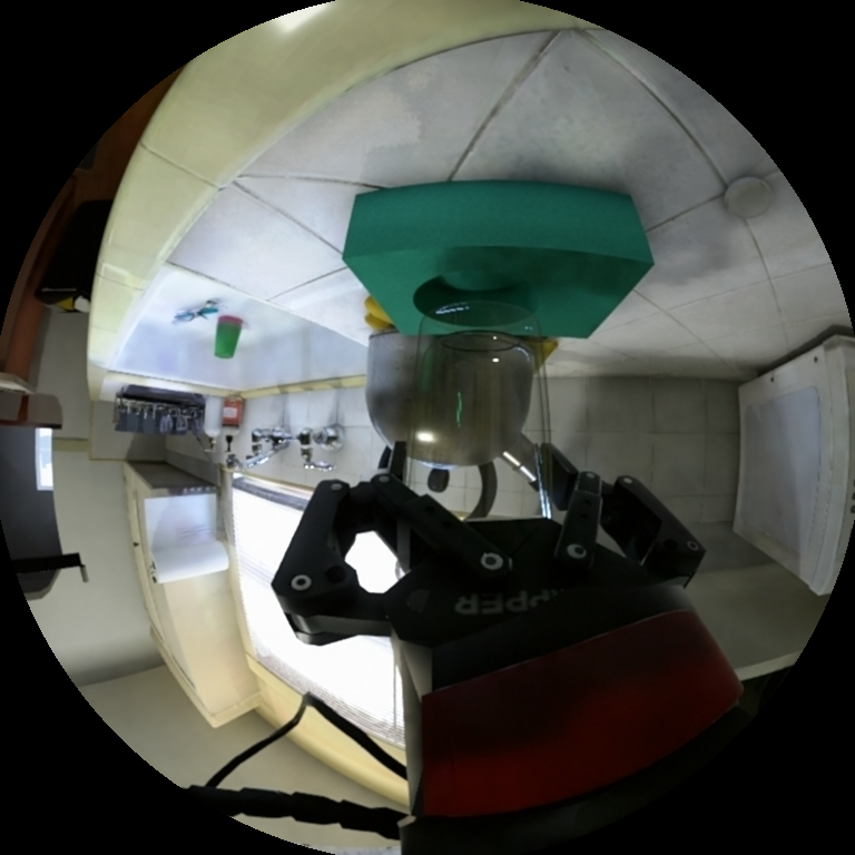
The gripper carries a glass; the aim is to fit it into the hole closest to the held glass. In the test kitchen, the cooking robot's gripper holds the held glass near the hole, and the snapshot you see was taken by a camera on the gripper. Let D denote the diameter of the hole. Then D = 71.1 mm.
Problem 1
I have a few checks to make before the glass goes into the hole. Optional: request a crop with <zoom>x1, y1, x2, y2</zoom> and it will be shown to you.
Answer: <zoom>260, 200, 690, 630</zoom>
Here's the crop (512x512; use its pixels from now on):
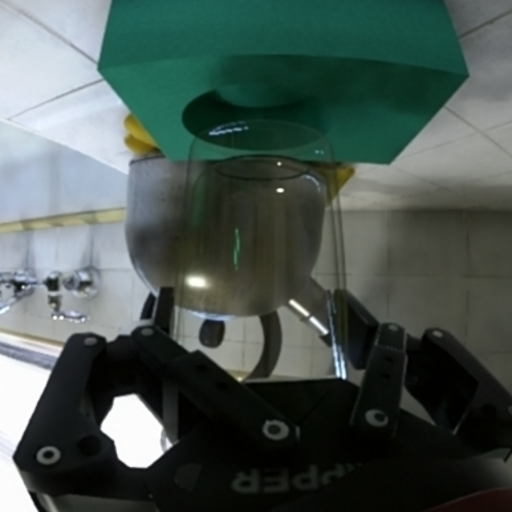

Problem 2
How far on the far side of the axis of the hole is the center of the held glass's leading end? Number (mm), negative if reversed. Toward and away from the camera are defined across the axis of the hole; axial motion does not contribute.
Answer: -3.6

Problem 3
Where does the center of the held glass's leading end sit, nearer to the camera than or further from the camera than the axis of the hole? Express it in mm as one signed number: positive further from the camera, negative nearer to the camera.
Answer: -3.6

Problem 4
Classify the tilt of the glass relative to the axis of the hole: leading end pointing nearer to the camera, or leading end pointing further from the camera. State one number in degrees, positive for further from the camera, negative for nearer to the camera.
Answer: -4

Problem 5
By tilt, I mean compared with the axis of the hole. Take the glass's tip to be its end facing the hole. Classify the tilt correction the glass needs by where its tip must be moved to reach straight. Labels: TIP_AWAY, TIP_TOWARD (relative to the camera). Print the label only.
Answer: TIP_AWAY
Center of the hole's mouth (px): (257, 123)
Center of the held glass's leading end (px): (261, 142)
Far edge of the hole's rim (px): (258, 150)
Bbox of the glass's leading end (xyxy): [193, 117, 328, 160]
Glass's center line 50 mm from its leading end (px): (261, 253)
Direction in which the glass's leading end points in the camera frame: [0.02, -1.00, -0.03]
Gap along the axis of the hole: 11.7 mm
